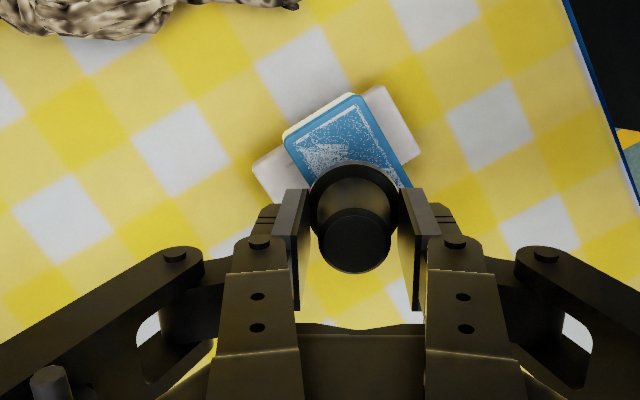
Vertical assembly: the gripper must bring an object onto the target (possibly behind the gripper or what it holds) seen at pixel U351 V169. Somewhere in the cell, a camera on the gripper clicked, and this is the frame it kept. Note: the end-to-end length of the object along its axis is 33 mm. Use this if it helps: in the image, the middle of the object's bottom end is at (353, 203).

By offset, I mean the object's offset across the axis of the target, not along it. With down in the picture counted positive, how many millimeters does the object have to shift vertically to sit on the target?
-11 mm

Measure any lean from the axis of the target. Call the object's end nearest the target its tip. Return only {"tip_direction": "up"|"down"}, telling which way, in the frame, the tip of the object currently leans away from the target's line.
{"tip_direction": "up"}

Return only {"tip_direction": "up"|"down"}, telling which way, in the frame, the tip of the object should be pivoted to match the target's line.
{"tip_direction": "down"}

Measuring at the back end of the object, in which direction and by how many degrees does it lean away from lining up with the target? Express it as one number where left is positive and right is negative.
+9°

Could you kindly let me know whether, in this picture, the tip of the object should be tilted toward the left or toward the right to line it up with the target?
The tip should be tilted toward the left.
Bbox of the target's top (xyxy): [279, 90, 419, 242]
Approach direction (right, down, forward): [-0.10, -0.26, 0.96]
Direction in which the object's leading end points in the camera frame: [0.05, -0.33, 0.94]
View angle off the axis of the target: 15°
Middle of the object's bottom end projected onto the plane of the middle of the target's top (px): (350, 199)
